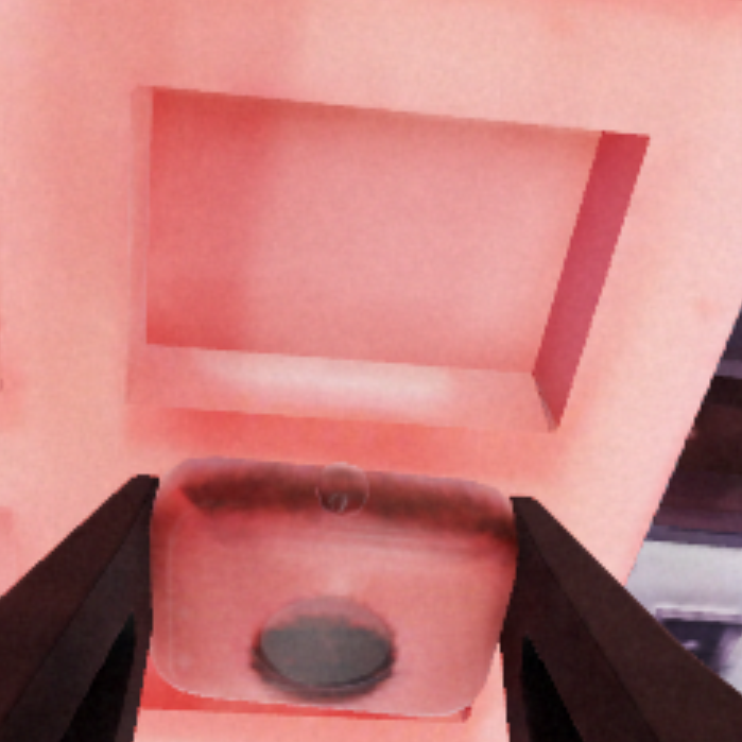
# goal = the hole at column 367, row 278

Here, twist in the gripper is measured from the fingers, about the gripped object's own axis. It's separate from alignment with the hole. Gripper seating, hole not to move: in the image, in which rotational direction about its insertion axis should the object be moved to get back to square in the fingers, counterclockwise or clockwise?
Counterclockwise

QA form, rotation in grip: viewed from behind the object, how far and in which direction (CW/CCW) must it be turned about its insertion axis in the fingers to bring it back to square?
3° CCW

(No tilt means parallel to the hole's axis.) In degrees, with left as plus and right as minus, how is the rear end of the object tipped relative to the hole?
+3°

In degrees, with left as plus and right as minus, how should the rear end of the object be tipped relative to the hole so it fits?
-3°

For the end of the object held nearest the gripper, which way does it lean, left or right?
left

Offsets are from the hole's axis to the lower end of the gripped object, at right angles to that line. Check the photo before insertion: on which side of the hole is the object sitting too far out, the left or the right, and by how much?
The left, 7.7 mm

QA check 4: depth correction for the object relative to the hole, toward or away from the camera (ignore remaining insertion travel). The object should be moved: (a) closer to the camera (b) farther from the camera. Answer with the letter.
a

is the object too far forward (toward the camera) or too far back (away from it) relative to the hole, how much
too far back, 25.5 mm
